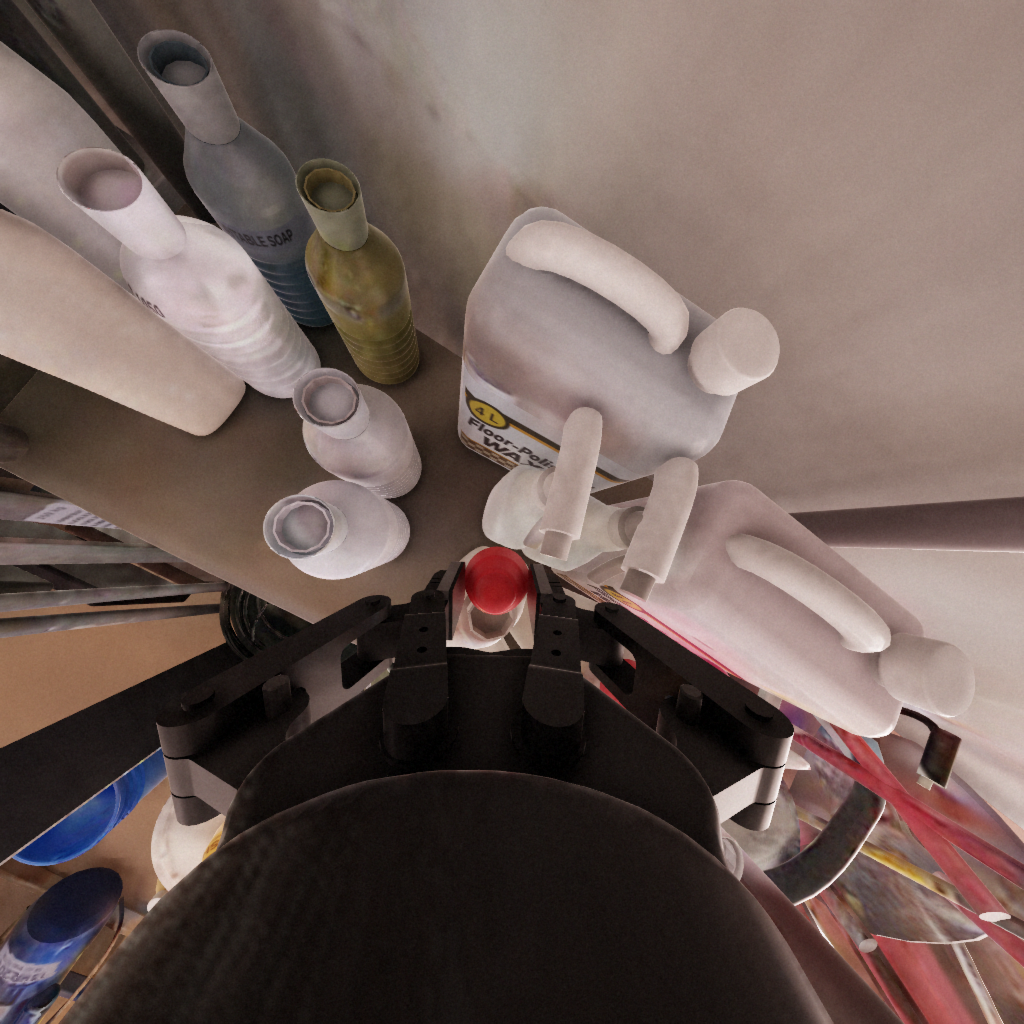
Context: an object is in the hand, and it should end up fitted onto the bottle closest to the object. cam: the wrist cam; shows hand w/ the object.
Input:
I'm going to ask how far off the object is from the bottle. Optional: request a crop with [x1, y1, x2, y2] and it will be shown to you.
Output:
[420, 470, 620, 670]
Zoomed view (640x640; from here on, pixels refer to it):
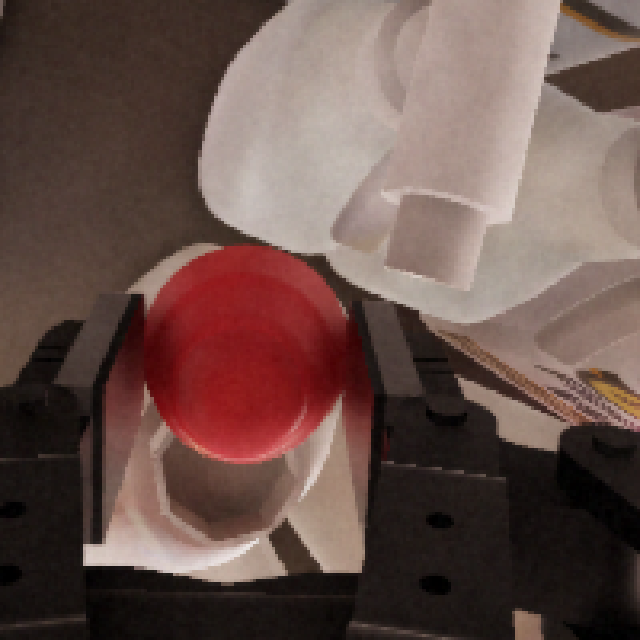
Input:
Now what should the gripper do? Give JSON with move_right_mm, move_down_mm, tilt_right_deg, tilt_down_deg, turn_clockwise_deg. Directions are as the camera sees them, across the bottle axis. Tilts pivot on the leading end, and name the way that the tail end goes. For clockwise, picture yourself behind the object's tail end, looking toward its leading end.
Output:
{"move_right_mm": -0.3, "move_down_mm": 23.6, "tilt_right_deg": 10, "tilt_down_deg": -3, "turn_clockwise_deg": 0}
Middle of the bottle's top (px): (230,468)
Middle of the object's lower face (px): (246,349)
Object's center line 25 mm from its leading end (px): (241,383)
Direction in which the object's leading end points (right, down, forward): [-0.02, 0.02, 1.00]
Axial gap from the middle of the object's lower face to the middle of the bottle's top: 16.1 mm
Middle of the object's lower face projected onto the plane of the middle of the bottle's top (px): (233,337)
